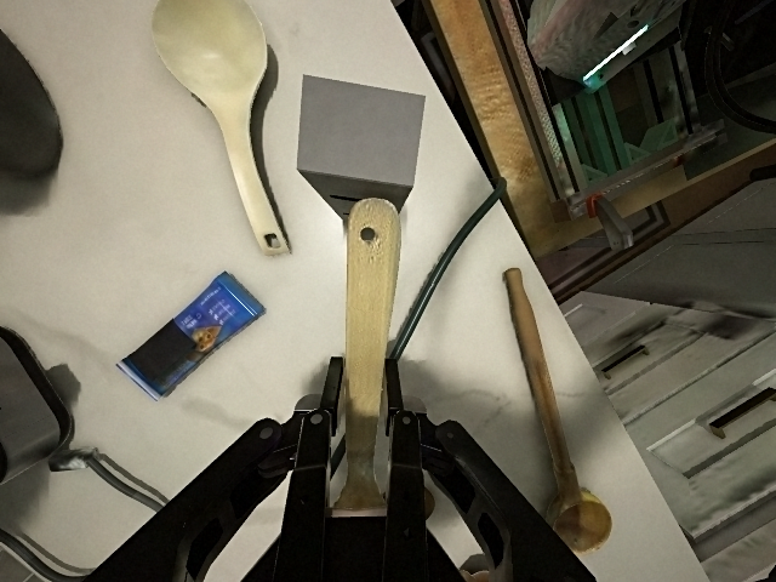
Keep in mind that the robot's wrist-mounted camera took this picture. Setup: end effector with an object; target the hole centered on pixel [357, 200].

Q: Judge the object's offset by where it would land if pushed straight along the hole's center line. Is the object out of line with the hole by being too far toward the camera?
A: Yes
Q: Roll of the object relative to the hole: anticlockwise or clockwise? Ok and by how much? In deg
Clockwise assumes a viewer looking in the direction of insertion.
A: 2° clockwise
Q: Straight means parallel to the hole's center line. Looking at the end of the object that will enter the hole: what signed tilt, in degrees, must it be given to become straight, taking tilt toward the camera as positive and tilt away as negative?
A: -8°
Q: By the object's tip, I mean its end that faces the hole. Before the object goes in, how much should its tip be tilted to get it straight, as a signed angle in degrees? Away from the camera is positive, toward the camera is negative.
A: +8°
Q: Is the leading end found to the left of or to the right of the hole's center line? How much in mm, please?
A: 10.0 mm right
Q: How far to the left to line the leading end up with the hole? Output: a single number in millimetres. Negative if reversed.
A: 10.0
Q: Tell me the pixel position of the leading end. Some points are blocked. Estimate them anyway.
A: (376,198)
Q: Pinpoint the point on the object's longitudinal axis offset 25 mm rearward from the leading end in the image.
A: (373,248)
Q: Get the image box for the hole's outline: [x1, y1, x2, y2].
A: [331, 195, 380, 204]
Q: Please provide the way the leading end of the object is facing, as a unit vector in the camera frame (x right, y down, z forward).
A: [0.07, -0.96, -0.28]
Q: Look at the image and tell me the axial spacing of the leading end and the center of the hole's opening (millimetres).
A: 1.6
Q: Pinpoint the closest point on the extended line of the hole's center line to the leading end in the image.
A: (356,203)
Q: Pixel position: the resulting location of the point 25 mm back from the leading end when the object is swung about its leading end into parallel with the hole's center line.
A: (370,248)
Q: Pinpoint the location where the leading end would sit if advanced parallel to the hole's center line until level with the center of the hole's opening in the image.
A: (376,194)
